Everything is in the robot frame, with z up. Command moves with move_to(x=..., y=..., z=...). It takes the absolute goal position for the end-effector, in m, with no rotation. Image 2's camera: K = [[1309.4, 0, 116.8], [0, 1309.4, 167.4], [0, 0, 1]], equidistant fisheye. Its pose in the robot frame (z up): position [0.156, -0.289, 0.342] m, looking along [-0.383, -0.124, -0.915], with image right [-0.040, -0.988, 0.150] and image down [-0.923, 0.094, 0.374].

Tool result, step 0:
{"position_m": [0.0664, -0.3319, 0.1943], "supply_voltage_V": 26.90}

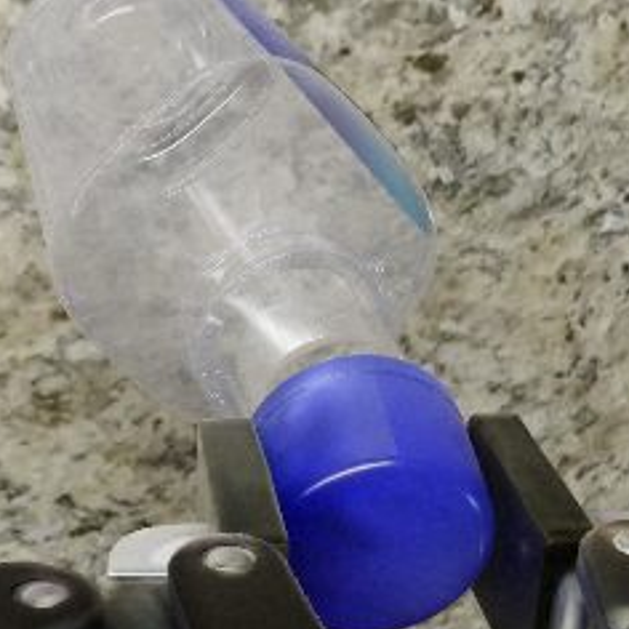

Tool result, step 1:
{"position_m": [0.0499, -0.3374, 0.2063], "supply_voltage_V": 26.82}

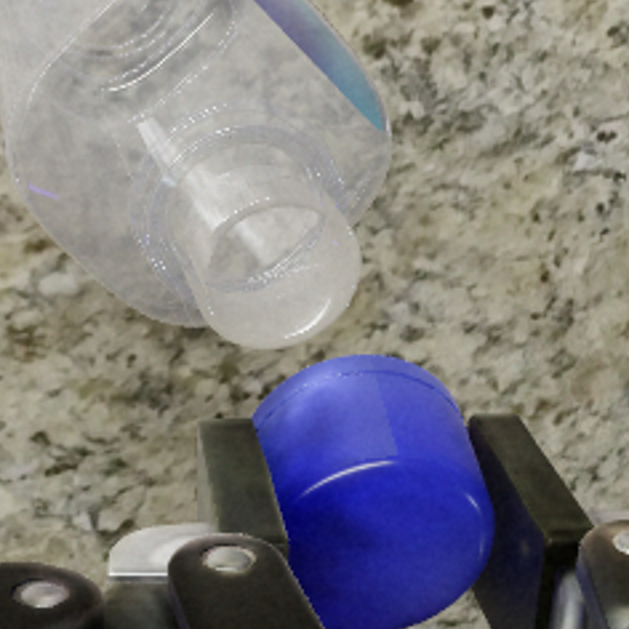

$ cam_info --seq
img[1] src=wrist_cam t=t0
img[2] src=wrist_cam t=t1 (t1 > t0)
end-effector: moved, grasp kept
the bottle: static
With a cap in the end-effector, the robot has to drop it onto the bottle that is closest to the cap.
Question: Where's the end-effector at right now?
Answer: [0.0499, -0.3374, 0.2063]
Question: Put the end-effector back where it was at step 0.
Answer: move_to(x=0.0664, y=-0.3319, z=0.1943)
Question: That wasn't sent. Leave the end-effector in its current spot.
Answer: move_to(x=0.0499, y=-0.3374, z=0.2063)
